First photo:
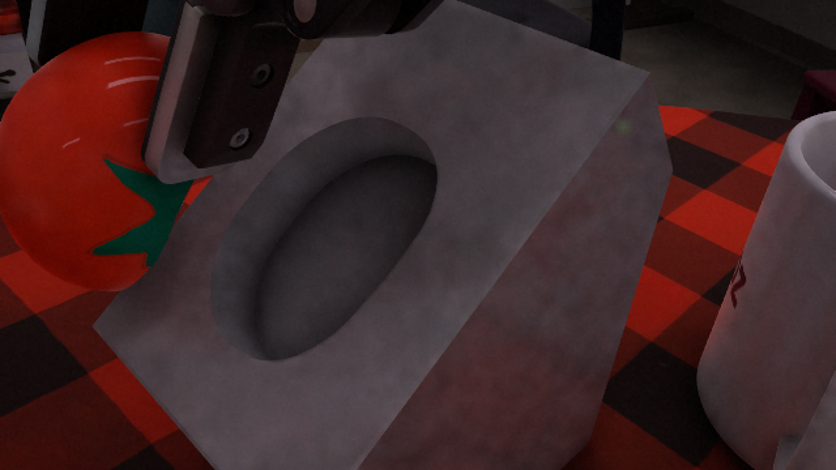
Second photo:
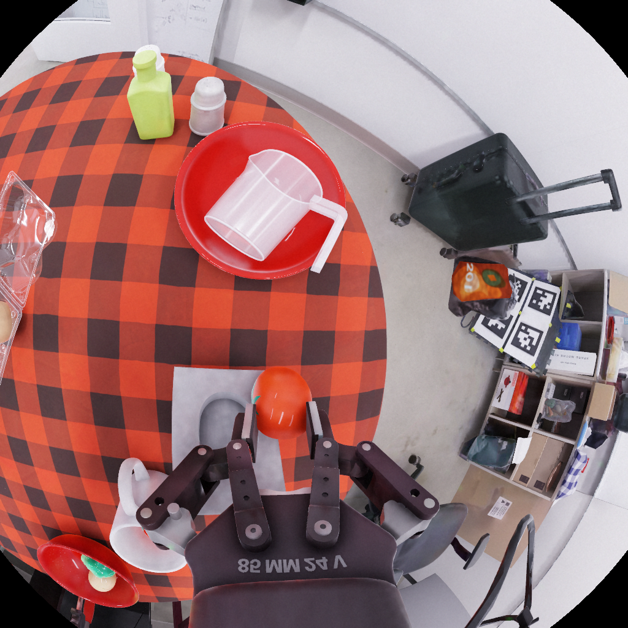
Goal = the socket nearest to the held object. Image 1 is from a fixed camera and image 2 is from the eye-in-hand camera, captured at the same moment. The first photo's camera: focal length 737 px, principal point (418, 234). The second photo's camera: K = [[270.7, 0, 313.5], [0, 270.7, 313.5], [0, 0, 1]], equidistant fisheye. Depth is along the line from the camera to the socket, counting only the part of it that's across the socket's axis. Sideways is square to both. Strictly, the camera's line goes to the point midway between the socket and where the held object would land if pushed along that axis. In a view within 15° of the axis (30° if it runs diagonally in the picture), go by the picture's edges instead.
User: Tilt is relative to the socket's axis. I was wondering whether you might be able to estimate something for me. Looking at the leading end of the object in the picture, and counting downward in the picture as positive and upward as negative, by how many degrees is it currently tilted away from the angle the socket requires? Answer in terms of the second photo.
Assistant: +21°
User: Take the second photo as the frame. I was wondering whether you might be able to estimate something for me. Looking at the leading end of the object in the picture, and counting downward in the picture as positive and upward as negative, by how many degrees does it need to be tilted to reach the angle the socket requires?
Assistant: -21°
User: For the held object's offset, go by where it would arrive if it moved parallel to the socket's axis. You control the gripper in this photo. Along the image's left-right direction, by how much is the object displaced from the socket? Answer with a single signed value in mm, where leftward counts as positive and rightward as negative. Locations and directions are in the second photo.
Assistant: -35.3 mm
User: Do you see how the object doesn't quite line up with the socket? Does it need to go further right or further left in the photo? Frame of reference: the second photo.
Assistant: It needs to go further left.
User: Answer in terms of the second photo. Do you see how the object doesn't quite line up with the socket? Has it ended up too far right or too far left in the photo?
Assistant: It's ended up too far right.
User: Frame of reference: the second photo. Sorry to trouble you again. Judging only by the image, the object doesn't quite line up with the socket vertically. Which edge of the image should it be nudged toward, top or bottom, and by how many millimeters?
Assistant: Bottom, 19.3 mm
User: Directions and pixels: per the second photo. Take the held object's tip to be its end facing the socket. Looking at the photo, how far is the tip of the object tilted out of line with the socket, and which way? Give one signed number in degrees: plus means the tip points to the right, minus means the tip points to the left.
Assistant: 5°
